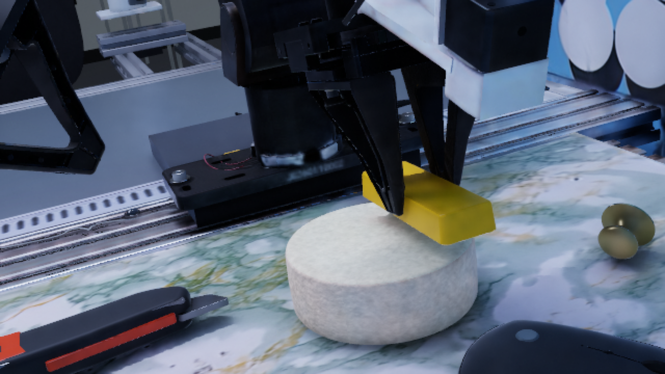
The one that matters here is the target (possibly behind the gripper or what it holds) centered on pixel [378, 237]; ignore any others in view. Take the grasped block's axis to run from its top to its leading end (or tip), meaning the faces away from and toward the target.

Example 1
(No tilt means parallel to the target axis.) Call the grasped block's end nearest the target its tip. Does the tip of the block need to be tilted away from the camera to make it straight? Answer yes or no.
yes

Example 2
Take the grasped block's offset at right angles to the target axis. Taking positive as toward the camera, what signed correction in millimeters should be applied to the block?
-6 mm

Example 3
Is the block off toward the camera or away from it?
toward

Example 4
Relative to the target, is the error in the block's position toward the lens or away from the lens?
Toward the lens

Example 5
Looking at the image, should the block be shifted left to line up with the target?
Yes

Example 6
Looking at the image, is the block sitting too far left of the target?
No
